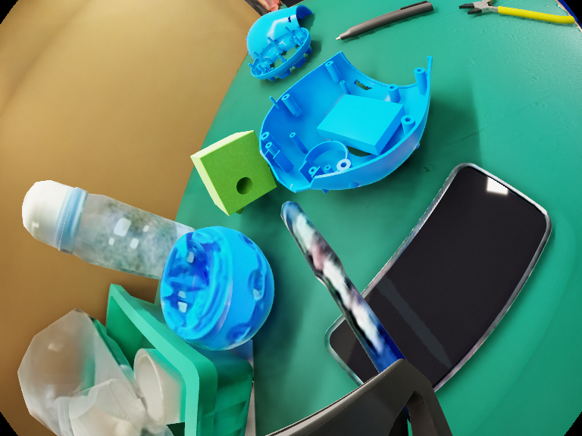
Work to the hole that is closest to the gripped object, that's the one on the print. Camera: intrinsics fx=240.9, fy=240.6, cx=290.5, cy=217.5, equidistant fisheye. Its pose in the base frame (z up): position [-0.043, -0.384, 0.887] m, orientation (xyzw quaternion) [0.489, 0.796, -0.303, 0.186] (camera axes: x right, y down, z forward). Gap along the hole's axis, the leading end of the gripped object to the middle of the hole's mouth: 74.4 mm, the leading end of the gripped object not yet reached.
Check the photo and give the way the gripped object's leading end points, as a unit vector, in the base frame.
[-0.35, -0.93, -0.14]
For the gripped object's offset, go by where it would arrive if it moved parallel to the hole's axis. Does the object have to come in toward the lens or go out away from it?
out
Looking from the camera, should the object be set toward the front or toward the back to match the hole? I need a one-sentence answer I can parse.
It should be set toward the back.
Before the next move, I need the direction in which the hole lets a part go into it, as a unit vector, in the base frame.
[0.00, -0.98, -0.22]
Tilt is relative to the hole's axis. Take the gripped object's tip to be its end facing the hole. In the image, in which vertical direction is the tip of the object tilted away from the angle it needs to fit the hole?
Up
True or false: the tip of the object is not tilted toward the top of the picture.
False
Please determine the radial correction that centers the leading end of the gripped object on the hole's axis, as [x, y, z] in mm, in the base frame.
[-1.1, 0.5, -2.2]
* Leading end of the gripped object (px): (286, 205)
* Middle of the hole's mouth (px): (244, 185)
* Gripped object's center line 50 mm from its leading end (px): (328, 267)
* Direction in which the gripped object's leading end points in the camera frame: [-0.38, -0.58, 0.72]
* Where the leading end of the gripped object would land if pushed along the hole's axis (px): (241, 185)
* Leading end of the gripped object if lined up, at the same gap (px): (290, 204)
